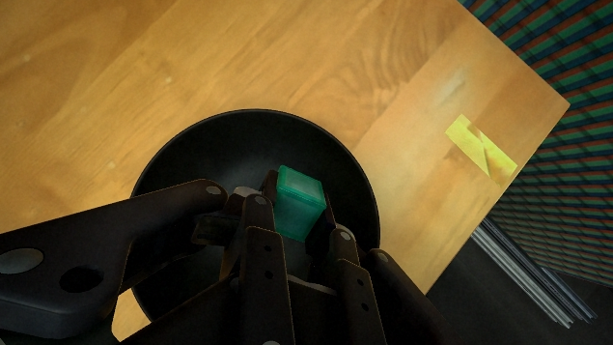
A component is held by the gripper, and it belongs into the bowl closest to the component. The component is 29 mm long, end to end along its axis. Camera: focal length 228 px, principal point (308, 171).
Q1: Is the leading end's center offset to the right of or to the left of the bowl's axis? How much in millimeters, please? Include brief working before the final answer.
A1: Leading end at (292, 190), bowl at (256, 233)
Gap along the axis ≈ 8.4 mm
Pushed straight in, it lands at (292, 189)
Its miss has a component of 35.5 px to the right
Scale that way ≈ 1.49 px/mm
Offset = 35.5 / 1.49 = 23.8 mm
So: Right, 23.8 mm
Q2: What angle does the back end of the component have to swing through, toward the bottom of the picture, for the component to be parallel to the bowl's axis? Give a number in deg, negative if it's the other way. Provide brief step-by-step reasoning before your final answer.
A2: Leading end at (292, 190)
20 mm back along its center line: (292, 206)
If it were straight, that would be at (292, 191)
The difference has a component of 16.0 px toward the bottom of the picture
At about 1.78 px/mm, that's 16.0 / 1.78 = 9.0 mm
Its back end leans asin(9.0 / 20) = 27° that way, so its leading end points toward the top of the picture
So: -27
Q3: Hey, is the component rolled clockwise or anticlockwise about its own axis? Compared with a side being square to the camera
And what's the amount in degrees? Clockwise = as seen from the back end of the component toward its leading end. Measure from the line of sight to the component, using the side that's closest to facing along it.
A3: Clockwise, 25°
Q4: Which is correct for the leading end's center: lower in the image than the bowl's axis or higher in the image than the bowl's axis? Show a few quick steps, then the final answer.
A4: Leading end at (292, 190), bowl at (256, 233)
Gap along the axis ≈ 8.4 mm
Pushed straight in, it lands at (292, 189)
Its miss has a component of 43.5 px toward the top of the picture
Scale that way ≈ 1.49 px/mm
Offset = 43.5 / 1.49 = 29.2 mm
So: Higher
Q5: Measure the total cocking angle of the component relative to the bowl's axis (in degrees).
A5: 27°
